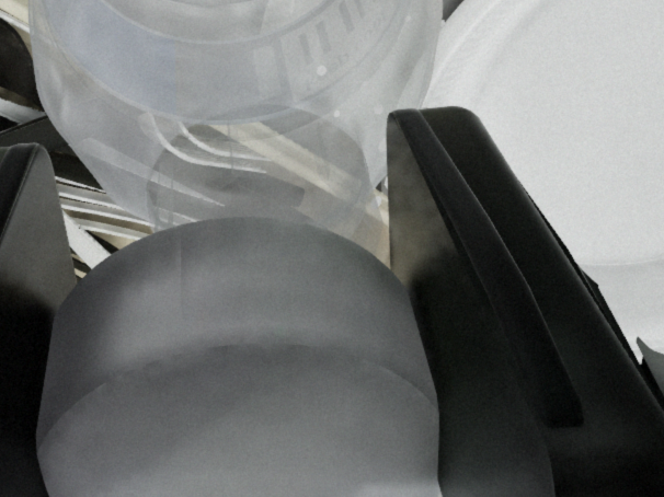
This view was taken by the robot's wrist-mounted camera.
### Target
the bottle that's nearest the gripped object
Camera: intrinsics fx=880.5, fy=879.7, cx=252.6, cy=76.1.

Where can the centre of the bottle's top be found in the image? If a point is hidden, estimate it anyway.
(265, 254)

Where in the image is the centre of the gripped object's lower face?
(234, 348)

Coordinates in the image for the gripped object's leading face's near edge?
(215, 210)

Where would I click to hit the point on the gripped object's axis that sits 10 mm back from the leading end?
(242, 461)

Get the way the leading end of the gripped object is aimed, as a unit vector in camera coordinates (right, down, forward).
[-0.08, -0.55, 0.83]

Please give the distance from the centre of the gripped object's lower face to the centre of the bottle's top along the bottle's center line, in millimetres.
18 mm

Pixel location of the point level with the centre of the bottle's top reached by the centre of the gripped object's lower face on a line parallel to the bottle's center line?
(222, 202)

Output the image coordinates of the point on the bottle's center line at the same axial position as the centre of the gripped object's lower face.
(285, 402)

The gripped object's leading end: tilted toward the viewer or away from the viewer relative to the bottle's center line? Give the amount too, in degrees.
0°

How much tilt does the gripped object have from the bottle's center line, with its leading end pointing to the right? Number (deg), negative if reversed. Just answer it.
0

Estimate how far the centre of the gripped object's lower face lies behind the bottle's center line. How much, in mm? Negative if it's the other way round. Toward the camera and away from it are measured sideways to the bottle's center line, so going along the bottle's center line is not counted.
-8
